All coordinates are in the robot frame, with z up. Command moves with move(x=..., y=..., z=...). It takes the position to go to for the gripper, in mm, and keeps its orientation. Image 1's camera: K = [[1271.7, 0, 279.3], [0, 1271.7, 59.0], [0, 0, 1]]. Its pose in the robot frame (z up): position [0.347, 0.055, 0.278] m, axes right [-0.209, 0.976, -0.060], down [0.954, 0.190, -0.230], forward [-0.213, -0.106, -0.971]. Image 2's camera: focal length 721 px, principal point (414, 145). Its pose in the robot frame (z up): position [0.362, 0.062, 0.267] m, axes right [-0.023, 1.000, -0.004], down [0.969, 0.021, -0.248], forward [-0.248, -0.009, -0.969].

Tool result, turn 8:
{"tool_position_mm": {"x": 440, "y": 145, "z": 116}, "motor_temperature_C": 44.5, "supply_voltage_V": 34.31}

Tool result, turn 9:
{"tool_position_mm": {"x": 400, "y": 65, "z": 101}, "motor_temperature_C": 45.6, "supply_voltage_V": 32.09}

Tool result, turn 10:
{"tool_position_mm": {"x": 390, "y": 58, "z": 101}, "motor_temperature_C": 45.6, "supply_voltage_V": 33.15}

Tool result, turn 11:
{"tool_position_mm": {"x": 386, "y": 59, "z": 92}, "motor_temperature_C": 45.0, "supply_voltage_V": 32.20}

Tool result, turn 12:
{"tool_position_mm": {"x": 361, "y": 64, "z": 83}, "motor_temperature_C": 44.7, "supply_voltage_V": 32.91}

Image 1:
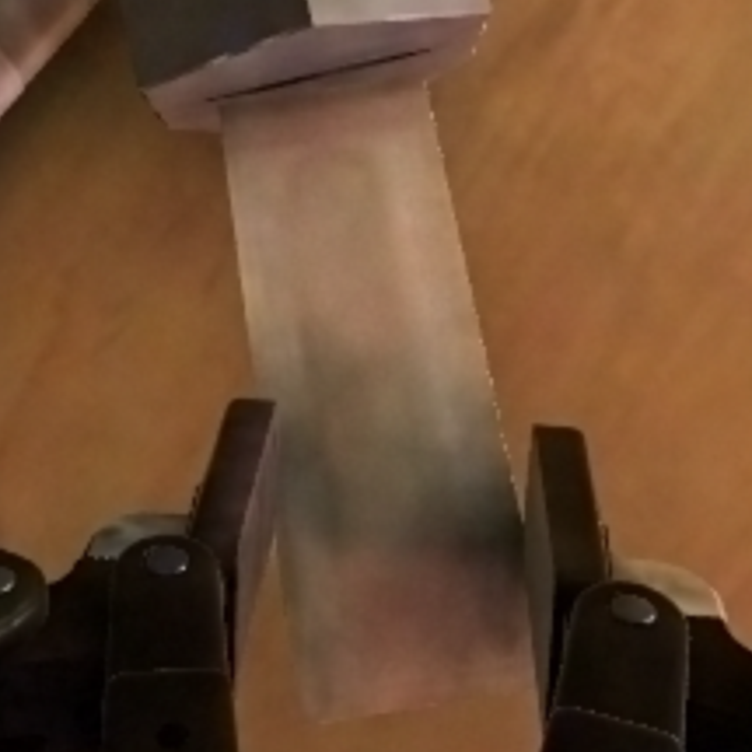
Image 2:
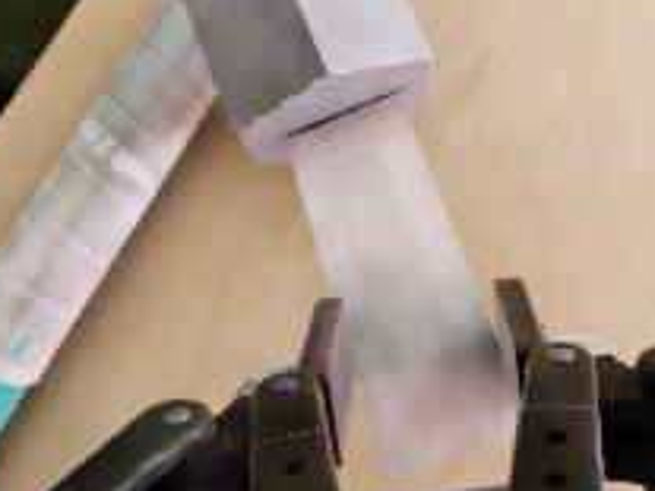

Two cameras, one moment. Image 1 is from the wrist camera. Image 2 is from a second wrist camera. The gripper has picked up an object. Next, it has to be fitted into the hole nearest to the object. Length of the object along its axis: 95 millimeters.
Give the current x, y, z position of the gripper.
{"x": 361, "y": 64, "z": 83}
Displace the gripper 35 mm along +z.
move(x=361, y=64, z=118)
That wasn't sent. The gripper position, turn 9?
{"x": 400, "y": 65, "z": 101}
